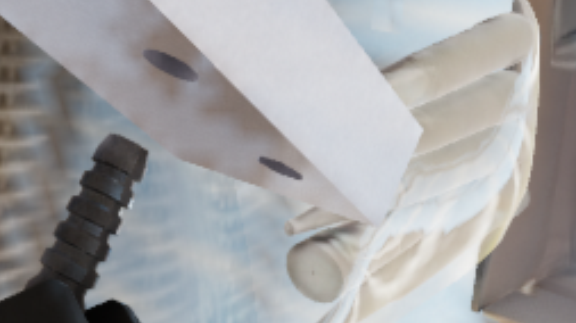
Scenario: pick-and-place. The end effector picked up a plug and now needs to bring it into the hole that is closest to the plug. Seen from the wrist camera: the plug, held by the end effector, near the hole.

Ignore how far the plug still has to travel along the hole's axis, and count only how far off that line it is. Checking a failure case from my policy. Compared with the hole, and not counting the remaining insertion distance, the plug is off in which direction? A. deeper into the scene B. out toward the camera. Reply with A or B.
A

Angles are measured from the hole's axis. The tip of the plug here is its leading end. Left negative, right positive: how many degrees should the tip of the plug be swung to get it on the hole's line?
3°
